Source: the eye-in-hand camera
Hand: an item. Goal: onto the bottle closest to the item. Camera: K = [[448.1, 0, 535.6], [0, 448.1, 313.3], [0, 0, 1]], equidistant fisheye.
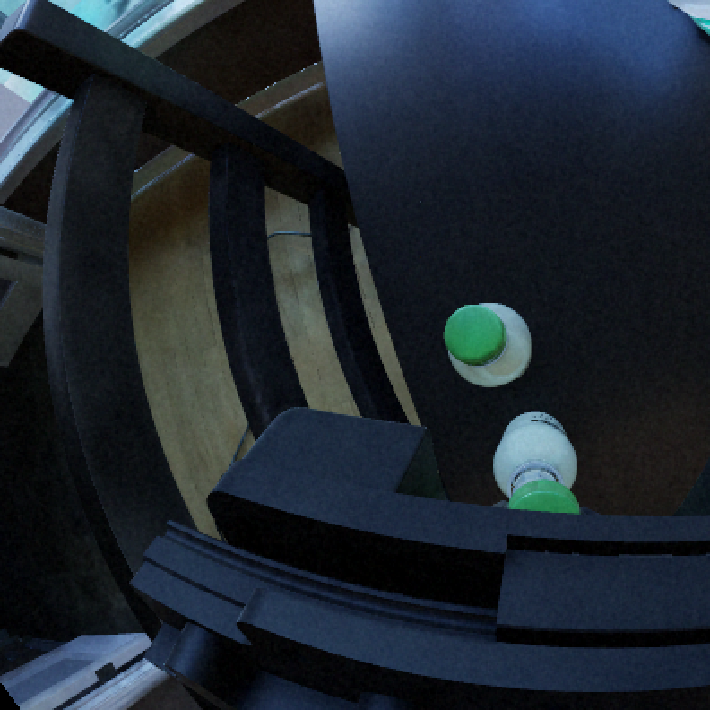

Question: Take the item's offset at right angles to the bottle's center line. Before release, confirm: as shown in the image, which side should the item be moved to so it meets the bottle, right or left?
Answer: Left

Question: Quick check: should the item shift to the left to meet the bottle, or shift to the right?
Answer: It should shift to the left.

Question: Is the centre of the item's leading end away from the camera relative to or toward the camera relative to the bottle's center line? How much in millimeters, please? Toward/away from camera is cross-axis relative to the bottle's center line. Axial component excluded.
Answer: toward, 3 mm

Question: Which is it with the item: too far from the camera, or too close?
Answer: Too close to the camera, 3 mm.

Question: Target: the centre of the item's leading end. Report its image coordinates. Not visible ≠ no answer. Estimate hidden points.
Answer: (543, 513)

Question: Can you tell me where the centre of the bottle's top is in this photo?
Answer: (536, 499)

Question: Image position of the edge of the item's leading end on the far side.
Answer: (545, 546)

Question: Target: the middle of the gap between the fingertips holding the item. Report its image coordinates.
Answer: (539, 513)

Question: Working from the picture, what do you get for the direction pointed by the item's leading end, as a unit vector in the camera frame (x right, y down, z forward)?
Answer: [0.01, 0.18, 0.98]

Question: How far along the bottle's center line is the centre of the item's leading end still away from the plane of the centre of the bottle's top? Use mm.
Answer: Hard to tell from this far: roughly 12 to 32 mm. A closer look would settle it.

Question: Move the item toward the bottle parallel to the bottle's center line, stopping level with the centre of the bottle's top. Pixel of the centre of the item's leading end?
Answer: (541, 492)

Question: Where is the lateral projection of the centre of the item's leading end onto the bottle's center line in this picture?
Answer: (537, 522)
